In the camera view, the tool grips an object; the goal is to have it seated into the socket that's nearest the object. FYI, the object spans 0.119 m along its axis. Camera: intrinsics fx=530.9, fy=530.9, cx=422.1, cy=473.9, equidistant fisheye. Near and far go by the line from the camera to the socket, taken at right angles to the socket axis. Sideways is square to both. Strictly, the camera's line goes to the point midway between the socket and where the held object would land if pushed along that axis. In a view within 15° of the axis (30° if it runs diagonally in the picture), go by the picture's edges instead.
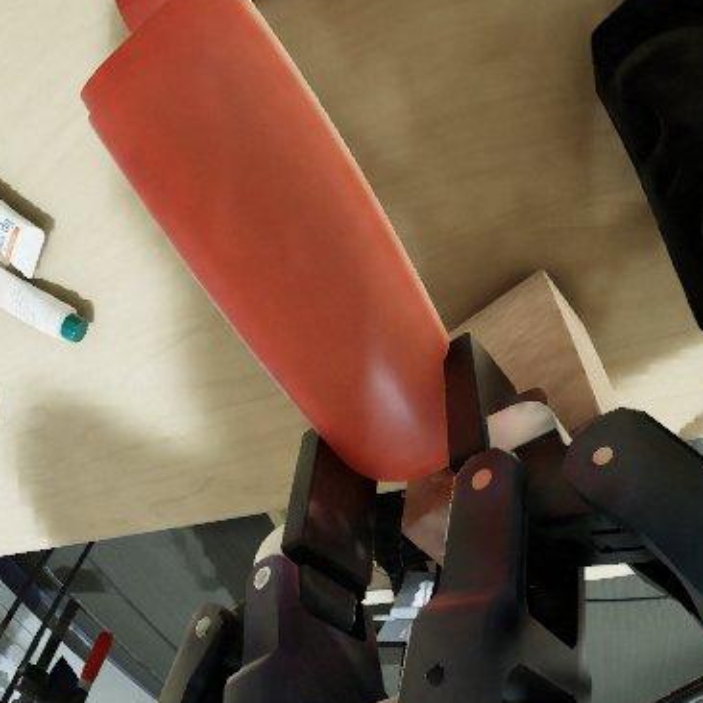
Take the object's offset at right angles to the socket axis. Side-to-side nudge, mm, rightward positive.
14 mm
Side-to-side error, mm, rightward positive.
-14 mm
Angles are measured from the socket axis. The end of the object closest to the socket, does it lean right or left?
It leans left.
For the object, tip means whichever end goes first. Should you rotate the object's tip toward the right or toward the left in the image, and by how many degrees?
Toward the right, 11.5°
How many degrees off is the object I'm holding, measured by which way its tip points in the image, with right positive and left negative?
-11.5°
